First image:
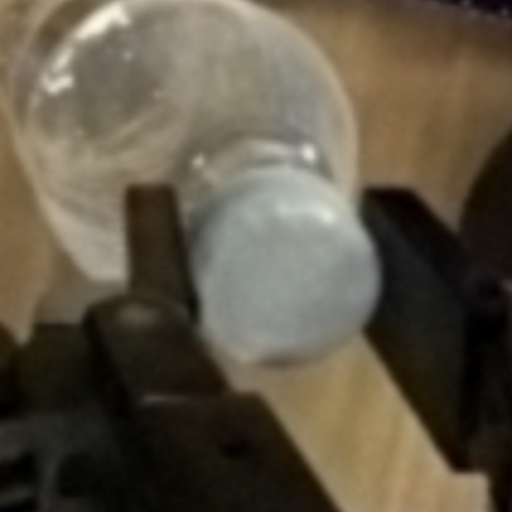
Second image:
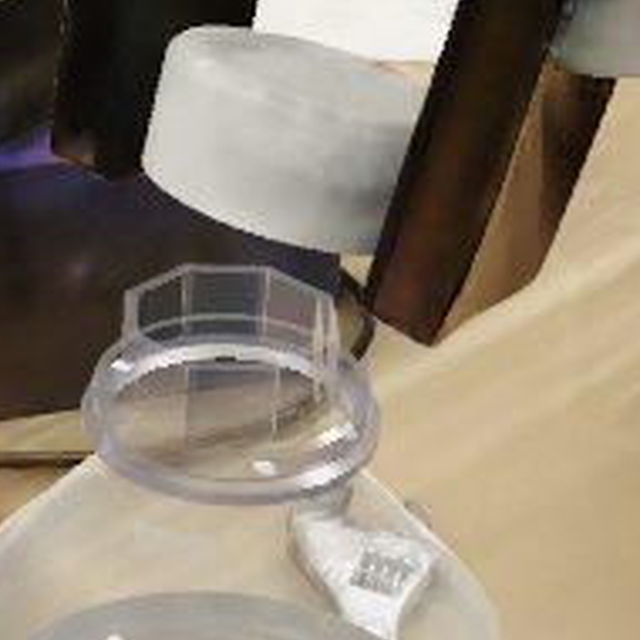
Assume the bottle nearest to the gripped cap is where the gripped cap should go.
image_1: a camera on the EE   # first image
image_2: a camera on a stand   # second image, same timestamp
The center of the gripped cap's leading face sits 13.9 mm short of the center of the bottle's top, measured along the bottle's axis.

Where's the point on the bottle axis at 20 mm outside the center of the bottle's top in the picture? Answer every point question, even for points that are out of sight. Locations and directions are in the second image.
(243, 116)
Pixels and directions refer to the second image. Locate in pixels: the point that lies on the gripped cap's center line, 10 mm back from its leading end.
(319, 87)
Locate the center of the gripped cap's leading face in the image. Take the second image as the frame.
(284, 195)
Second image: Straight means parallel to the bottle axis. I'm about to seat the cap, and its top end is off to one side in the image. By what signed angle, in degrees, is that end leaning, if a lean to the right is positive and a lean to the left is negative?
12.8°
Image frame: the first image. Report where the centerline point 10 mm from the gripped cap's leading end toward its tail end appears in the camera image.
(284, 290)
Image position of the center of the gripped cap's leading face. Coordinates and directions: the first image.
(269, 248)
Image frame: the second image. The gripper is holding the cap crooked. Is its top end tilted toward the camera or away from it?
away
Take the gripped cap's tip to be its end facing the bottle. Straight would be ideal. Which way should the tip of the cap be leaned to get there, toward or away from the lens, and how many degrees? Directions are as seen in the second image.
Away from the lens, 8.8°
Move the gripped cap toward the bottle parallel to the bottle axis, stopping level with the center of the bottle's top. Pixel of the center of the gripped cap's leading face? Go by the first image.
(241, 218)
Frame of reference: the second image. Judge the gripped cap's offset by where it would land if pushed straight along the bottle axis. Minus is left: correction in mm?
-4 mm
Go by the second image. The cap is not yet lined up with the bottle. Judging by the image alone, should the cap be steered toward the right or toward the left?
Toward the left
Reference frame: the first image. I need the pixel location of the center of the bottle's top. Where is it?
(271, 216)
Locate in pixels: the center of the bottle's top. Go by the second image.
(230, 314)
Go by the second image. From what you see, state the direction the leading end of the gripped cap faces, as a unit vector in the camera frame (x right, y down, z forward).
[-0.24, 0.85, 0.48]
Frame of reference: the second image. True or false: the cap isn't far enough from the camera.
True
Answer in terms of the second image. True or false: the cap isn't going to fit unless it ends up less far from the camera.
False
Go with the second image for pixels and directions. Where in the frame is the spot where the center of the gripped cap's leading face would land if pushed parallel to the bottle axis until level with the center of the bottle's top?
(273, 330)
